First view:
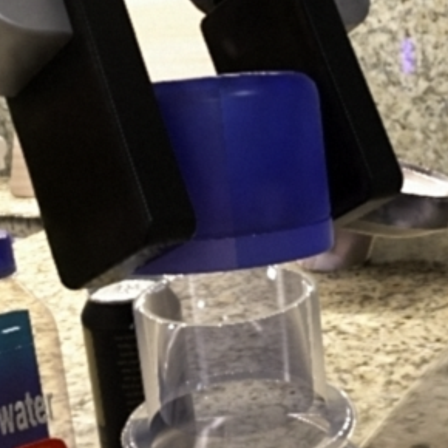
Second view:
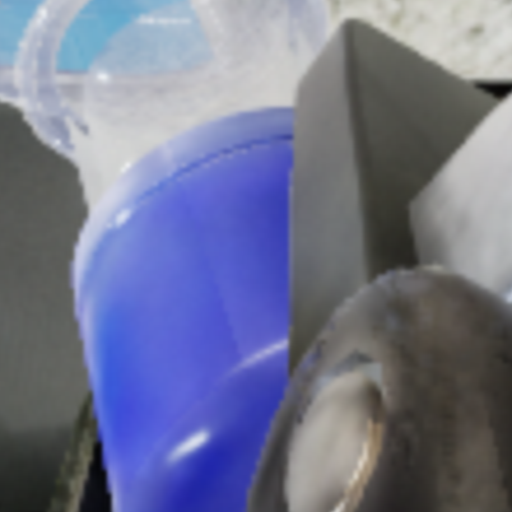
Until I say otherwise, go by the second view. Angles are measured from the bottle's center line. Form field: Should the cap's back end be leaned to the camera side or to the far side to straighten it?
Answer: The back end should be leaned 10° to the far side.
